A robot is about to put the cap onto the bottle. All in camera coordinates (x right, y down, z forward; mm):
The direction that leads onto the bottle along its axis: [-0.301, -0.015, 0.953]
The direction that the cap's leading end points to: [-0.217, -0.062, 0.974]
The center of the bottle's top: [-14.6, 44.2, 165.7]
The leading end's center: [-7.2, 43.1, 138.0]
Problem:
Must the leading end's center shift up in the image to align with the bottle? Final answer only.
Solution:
no

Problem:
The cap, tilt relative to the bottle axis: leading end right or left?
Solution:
right

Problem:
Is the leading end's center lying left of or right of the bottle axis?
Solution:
left

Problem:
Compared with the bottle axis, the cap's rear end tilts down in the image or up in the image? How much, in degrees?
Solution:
down, 2.7 degrees
